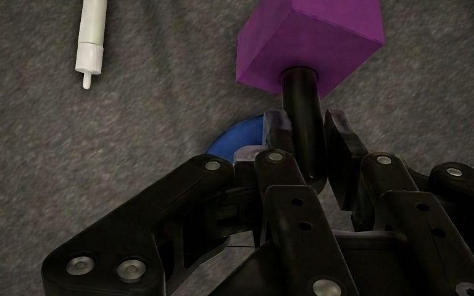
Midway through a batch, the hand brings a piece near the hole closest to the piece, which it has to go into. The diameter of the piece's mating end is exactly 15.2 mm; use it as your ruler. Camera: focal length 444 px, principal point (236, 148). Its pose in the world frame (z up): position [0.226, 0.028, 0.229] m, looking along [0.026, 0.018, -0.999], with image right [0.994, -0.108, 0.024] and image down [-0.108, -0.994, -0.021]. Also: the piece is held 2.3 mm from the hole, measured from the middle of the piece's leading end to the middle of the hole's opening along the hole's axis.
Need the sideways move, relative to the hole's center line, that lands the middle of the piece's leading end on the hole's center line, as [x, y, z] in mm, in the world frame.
[0.3, -2.0, -3.7]
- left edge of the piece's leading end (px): (281, 78)
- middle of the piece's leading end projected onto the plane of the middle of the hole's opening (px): (298, 72)
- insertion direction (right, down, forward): [0.04, -0.88, 0.47]
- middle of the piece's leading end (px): (298, 77)
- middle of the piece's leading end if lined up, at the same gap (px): (298, 83)
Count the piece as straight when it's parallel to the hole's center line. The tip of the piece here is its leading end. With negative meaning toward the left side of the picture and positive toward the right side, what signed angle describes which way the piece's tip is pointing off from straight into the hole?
-2.9°
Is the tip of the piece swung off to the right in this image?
No.
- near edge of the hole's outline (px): (297, 65)
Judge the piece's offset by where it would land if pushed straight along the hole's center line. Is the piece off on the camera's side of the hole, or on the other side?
the camera's side
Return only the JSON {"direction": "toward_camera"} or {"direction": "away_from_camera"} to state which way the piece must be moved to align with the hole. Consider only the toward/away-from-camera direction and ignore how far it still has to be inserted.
{"direction": "away_from_camera"}
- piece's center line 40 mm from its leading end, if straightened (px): (301, 162)
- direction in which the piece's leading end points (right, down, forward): [-0.02, -0.90, 0.44]
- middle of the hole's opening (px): (298, 79)
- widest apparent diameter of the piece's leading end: 34 px
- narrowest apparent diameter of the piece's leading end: 20 px
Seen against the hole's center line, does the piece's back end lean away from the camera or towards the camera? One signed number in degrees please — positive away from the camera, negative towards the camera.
2.3
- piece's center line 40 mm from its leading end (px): (306, 164)
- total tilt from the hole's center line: 3.7°
